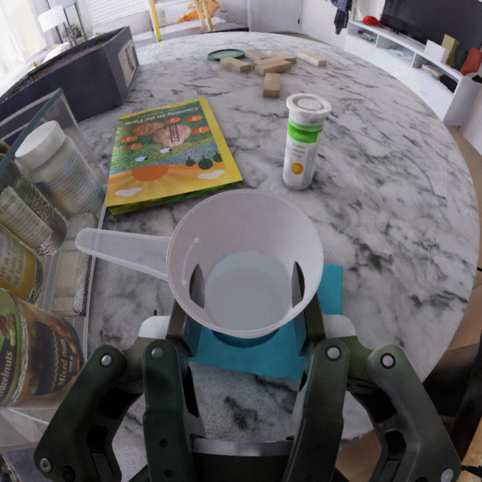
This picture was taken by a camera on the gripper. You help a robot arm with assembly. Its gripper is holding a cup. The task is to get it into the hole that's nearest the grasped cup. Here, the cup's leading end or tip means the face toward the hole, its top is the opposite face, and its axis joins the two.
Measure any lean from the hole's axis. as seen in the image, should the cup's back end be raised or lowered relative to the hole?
it should be raised.

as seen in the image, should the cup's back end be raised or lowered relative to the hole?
it should be raised.

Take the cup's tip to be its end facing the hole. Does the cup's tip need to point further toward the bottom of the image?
Yes

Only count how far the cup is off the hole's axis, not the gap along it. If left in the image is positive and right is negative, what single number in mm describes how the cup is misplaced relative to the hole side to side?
-2.7 mm
